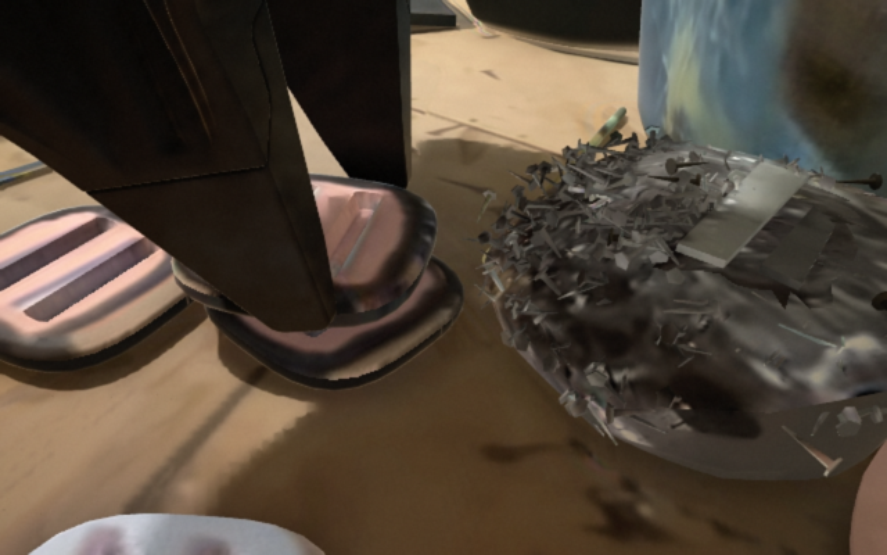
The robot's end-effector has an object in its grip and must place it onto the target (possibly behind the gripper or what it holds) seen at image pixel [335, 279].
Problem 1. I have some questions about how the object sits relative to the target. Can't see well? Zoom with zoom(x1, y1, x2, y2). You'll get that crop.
zoom(30, 0, 550, 520)
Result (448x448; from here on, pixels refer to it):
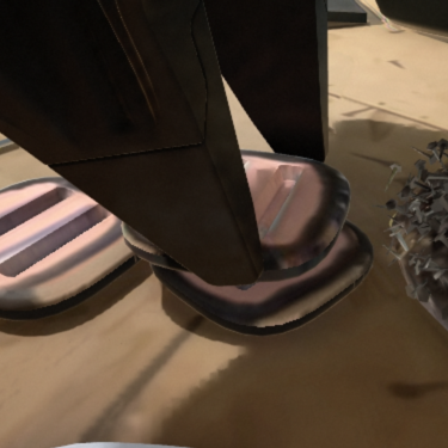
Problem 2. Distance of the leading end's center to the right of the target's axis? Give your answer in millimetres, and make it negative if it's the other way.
-4.2
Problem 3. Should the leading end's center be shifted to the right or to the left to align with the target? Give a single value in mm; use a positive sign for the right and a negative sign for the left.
+4.2
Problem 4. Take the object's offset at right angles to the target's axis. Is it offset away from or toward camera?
Away
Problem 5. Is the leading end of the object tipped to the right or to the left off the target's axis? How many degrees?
2 deg right
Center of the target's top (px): [263, 240]
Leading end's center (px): [243, 219]
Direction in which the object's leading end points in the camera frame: [-0.04, 0.81, 0.59]
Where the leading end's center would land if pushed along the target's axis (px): [244, 237]
